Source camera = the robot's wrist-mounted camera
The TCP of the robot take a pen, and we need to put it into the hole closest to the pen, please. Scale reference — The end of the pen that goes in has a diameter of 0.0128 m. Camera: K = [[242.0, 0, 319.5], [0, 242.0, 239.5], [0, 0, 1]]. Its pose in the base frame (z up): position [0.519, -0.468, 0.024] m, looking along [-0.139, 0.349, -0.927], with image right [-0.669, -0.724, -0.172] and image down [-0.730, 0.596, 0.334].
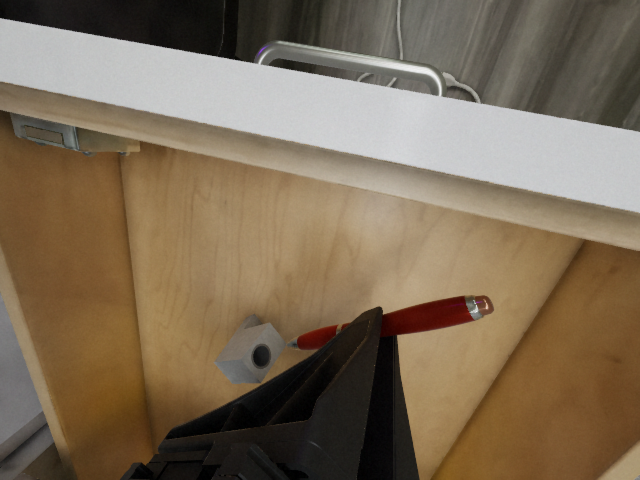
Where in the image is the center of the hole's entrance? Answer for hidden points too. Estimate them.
[261, 356]
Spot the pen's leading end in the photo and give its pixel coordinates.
[288, 345]
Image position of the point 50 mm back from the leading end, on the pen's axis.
[339, 335]
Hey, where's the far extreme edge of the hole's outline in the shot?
[269, 354]
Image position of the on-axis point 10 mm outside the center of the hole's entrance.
[269, 355]
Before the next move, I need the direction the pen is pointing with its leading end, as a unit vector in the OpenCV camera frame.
[-0.71, 0.38, 0.59]
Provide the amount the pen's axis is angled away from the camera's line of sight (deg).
39°
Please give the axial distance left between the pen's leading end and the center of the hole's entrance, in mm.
9.2 mm
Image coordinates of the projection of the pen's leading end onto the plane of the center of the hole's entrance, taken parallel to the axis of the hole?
[281, 346]
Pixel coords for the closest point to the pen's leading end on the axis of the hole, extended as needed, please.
[269, 355]
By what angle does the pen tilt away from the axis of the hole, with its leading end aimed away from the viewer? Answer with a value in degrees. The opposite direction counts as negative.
0
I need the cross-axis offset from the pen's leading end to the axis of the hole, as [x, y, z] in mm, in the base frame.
[9.4, 4.0, 15.5]
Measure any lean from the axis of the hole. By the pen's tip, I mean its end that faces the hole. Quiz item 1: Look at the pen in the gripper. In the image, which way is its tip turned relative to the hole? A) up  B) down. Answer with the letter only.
B
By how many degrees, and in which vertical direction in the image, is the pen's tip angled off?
2° down
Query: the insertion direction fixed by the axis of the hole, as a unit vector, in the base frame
[0.13, 0.94, -0.32]
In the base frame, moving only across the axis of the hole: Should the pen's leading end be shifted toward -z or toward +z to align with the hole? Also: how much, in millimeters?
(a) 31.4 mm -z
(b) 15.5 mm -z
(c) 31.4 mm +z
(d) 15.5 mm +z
d
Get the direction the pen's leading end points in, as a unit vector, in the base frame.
[0.11, 0.95, -0.30]
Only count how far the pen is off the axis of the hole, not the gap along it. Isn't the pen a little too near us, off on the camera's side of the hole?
No
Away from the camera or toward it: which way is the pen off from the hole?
away
